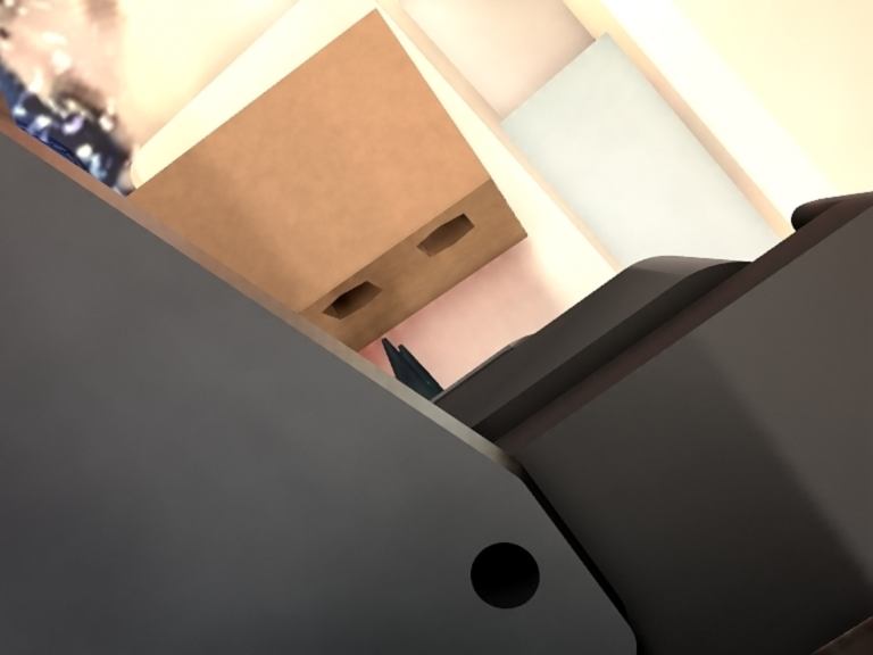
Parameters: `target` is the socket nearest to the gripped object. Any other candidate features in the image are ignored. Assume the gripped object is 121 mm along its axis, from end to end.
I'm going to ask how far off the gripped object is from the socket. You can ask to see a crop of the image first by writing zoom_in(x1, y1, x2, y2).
zoom_in(260, 190, 470, 400)
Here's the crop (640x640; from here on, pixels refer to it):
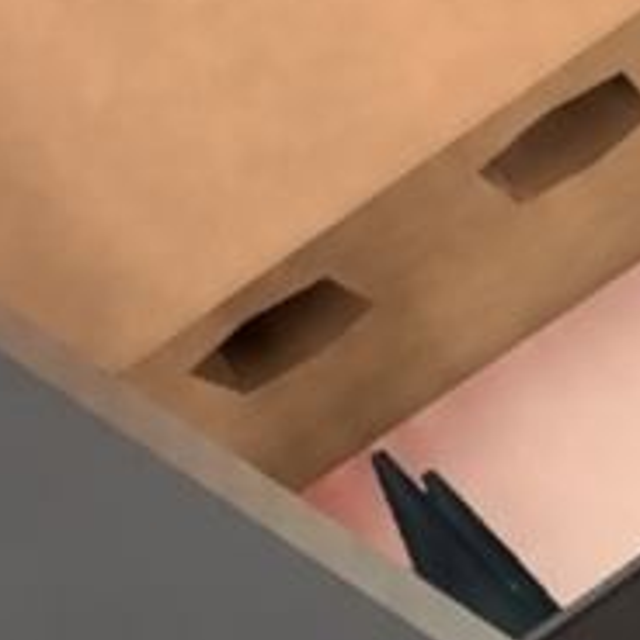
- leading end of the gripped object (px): x=402, y=462
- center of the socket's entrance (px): x=283, y=337
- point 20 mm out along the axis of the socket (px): x=438, y=596
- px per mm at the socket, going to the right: 15.5
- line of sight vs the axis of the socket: 71 degrees
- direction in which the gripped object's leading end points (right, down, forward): [-0.53, -0.82, 0.24]
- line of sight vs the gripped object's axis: 75 degrees
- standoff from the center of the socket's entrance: 12 mm
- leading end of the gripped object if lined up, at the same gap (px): x=376, y=492
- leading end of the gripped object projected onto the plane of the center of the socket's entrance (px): x=307, y=306
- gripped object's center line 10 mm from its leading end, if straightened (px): x=483, y=597
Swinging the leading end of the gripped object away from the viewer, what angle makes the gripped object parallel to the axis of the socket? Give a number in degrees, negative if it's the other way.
0
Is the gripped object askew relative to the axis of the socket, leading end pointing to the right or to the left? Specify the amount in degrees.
1 degree left
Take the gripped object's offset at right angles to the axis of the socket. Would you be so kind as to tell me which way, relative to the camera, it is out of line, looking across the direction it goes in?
Toward the camera
